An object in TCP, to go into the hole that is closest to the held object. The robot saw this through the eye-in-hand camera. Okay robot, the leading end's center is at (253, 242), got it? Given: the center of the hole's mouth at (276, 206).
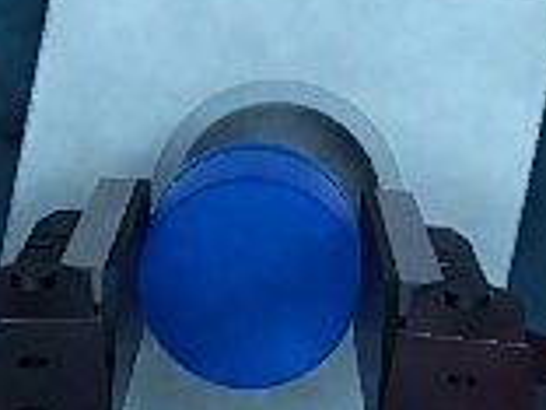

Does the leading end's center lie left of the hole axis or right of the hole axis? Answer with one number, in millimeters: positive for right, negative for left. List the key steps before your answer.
Leading end at (253, 242), hole at (276, 206)
Gap along the axis ≈ 20.5 mm
Pushed straight in, it lands at (257, 207)
Its miss has a component of 19.5 px left
Scale that way ≈ 6.39 px/mm
Offset = 19.5 / 6.39 = 3.1 mm
Answer: -3.1
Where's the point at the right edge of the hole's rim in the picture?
(381, 205)
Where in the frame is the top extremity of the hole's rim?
(276, 101)
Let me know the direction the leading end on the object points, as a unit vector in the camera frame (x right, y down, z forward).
[-0.03, -0.15, 0.99]
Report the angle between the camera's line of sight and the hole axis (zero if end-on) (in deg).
14°
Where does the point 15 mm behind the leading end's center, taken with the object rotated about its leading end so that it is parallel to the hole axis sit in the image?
(250, 273)
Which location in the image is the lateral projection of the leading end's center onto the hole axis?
(275, 241)
